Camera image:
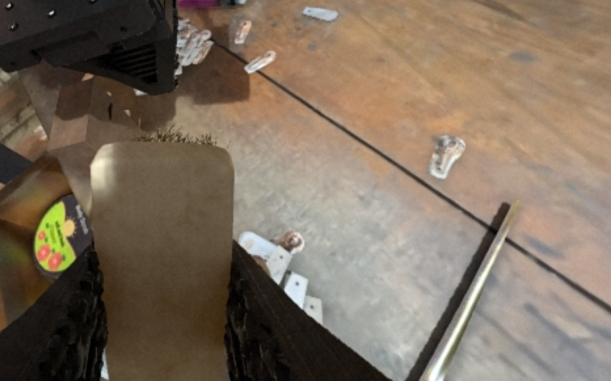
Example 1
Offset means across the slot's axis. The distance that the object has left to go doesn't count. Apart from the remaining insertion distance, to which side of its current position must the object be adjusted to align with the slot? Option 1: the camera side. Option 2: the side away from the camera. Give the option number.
2
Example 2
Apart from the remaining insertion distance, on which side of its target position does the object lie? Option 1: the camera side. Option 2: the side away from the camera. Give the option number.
1
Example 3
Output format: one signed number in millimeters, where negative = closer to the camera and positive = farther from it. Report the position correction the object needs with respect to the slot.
4.9
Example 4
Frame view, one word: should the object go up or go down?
down
